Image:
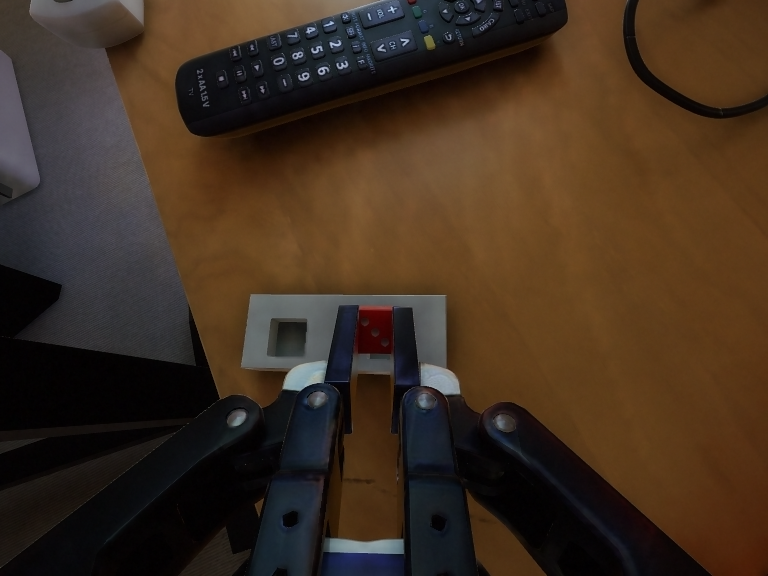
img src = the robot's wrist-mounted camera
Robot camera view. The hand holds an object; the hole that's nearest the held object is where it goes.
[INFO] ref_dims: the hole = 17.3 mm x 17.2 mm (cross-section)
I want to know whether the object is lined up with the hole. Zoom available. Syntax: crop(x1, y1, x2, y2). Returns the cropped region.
crop(340, 280, 440, 380)
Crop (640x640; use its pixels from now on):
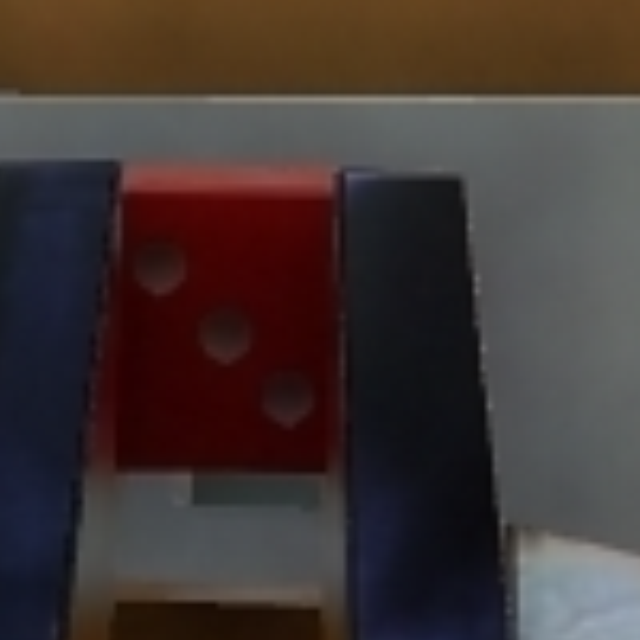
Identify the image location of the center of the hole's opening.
(301, 378)
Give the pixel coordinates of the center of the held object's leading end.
(231, 296)
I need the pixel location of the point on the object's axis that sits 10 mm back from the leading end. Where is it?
(226, 317)
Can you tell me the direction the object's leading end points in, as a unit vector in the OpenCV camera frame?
[0.01, -0.02, 1.00]
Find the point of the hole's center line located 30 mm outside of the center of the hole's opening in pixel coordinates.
(240, 302)
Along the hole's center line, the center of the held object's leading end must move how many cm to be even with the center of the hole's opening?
Hard to tell when looking along the axis: roughly 1.30 to 3.10 cm. A side view would help.
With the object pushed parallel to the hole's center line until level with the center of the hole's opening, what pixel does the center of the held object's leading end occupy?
(273, 348)
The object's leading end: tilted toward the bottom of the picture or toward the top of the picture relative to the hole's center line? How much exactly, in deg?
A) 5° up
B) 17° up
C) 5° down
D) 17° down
B
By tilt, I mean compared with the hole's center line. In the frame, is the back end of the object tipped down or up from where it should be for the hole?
down
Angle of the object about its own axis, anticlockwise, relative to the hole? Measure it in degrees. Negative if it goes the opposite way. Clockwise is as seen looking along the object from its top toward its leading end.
0
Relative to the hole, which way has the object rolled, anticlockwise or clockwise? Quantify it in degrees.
0°
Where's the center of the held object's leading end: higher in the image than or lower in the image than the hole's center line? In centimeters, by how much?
0.21 cm higher
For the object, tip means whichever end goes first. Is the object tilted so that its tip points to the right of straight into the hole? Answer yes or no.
no
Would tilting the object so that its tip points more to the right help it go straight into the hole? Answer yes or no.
yes
